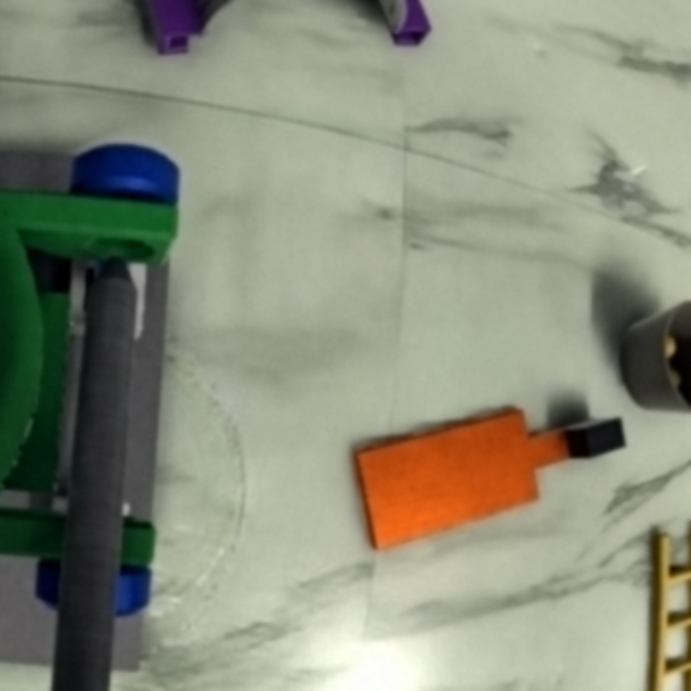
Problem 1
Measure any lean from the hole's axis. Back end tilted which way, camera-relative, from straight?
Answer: Toward the camera.
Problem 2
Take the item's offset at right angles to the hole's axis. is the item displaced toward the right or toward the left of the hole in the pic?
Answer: toward the left
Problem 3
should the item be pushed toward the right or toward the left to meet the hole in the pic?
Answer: toward the right
